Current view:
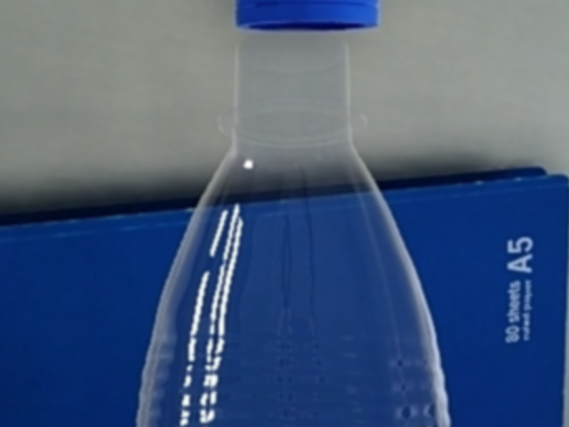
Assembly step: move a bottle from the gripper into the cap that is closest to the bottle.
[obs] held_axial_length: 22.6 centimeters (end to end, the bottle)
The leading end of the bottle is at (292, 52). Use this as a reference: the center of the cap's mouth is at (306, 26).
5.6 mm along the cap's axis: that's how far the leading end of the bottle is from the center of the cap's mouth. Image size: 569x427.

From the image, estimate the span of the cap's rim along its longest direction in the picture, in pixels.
118
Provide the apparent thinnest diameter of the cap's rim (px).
9
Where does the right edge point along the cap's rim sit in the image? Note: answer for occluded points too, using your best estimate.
(366, 26)
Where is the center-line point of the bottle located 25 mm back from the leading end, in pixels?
(292, 161)
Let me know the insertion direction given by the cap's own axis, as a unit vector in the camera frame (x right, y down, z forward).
[-0.01, -0.99, -0.14]
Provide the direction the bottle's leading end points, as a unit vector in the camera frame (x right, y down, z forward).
[0.01, -0.98, 0.22]
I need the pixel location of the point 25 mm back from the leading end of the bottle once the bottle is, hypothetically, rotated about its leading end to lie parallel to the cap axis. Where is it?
(292, 163)
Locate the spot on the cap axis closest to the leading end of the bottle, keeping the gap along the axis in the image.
(306, 52)
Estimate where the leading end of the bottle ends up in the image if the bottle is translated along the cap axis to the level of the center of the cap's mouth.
(292, 26)
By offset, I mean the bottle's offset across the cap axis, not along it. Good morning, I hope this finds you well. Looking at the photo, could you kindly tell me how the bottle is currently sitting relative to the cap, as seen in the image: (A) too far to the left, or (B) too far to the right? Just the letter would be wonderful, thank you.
A
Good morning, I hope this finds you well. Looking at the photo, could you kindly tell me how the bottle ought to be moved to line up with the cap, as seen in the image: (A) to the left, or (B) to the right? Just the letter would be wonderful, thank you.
B
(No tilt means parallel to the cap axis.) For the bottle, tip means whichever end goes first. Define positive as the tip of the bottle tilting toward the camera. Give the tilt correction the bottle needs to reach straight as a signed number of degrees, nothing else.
21
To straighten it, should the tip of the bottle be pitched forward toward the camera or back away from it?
The tip should be pitched forward toward the camera.
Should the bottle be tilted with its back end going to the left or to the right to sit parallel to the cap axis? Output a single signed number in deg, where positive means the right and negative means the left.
0
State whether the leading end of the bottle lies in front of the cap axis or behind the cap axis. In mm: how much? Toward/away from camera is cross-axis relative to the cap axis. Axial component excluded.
Hard to tell from this view: probably between 16.0 mm in front and 5.0 mm behind. I'd look again from closer, or from another side.
